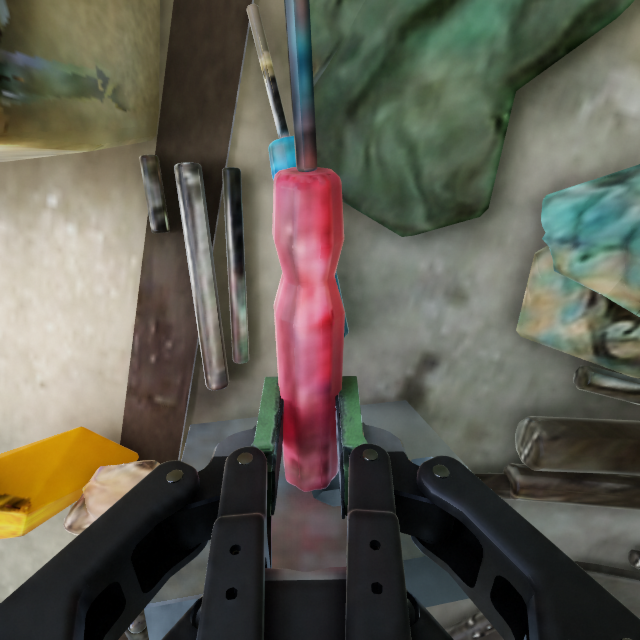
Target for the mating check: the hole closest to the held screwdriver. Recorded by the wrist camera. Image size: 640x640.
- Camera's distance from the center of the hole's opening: 19.0 cm
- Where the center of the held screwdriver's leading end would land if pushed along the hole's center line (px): [311, 486]
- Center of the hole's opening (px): [338, 486]
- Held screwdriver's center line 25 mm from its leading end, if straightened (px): [308, 418]

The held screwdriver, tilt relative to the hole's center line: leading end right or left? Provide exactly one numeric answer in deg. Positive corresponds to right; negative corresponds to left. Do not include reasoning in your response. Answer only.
-1

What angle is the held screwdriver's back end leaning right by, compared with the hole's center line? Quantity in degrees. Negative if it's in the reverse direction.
1
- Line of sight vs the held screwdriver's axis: 39°
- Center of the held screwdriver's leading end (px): [311, 471]
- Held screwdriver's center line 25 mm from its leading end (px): [309, 429]

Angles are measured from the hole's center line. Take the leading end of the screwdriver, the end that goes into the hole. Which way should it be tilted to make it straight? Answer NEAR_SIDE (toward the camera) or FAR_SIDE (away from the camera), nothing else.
NEAR_SIDE

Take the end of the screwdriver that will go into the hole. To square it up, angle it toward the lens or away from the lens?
Toward the lens
